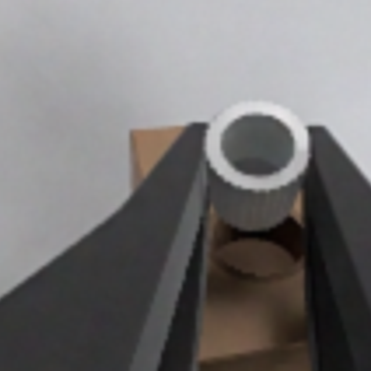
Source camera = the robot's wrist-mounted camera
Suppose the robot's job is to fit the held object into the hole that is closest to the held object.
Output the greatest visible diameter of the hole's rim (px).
95 px
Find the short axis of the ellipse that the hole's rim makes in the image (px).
69 px
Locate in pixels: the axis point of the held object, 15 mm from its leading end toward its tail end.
(257,148)
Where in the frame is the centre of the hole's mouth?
(259,238)
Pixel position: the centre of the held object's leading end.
(251,194)
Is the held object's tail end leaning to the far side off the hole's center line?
no
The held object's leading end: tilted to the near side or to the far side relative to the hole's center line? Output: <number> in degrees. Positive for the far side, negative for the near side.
17
